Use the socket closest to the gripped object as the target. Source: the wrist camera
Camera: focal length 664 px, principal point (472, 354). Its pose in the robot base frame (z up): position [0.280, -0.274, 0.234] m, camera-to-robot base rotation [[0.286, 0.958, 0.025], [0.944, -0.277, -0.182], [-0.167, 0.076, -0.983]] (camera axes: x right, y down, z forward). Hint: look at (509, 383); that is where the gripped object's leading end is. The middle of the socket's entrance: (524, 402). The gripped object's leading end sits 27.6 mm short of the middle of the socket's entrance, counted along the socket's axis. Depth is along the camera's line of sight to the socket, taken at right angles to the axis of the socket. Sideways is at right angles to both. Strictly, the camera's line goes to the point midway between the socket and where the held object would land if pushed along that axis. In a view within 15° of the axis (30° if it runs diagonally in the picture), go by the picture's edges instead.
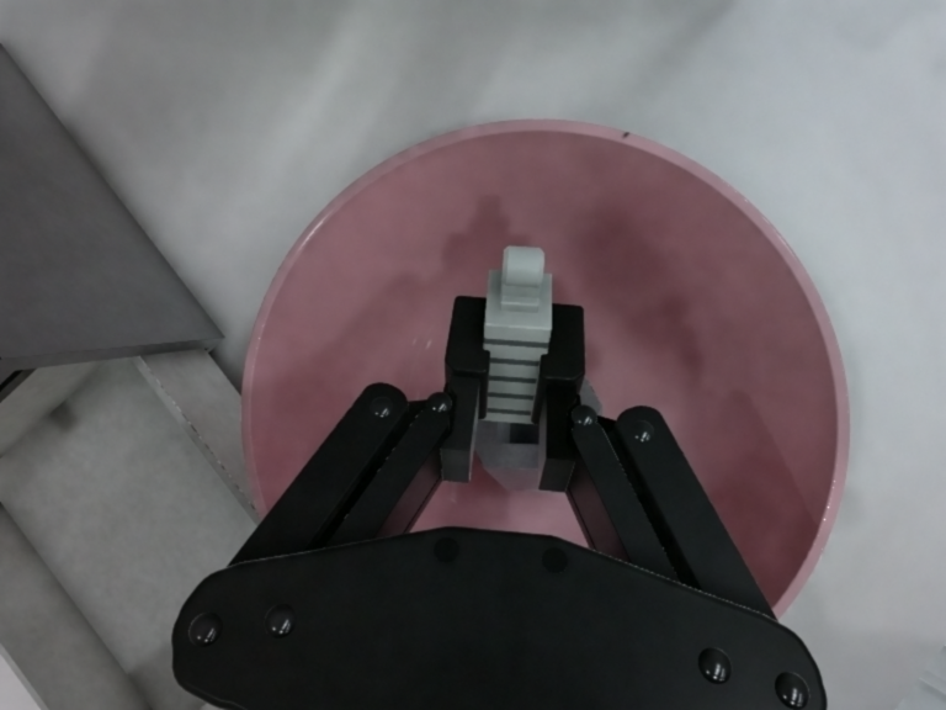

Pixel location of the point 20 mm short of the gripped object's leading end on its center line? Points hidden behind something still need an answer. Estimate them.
(516, 325)

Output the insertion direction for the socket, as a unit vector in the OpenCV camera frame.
[0.18, 0.31, 0.93]

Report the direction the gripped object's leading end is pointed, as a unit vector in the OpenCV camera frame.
[-0.02, 0.61, 0.80]

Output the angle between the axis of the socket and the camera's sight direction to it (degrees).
15.6

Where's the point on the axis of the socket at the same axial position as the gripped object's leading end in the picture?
(511, 371)

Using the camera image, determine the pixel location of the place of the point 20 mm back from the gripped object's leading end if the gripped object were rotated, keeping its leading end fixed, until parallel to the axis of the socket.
(496, 355)

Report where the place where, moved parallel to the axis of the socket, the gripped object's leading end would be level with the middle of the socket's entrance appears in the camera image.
(523, 413)

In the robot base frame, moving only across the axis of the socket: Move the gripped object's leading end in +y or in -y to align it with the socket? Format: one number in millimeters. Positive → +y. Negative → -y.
1

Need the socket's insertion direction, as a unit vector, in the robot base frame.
[0.38, -0.09, -0.92]

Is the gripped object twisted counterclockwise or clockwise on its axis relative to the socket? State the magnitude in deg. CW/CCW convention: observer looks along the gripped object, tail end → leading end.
1.3° counterclockwise

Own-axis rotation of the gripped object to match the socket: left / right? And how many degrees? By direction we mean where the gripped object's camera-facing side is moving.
1.3° left

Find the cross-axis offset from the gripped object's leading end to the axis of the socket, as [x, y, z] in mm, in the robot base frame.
[-2.4, 0.9, -1.1]

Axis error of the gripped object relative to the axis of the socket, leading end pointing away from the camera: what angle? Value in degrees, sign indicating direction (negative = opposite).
-13.5

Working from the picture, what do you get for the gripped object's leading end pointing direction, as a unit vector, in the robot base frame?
[0.59, -0.33, -0.73]

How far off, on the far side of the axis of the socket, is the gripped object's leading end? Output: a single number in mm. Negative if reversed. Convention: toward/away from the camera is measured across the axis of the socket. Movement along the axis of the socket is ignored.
-2

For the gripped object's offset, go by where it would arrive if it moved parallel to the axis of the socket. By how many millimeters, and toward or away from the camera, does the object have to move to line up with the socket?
2 mm away from the camera.

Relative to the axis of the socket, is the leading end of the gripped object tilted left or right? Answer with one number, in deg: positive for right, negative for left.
-17.3

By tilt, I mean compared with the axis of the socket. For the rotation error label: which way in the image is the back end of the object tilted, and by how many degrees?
Right, 17.3°
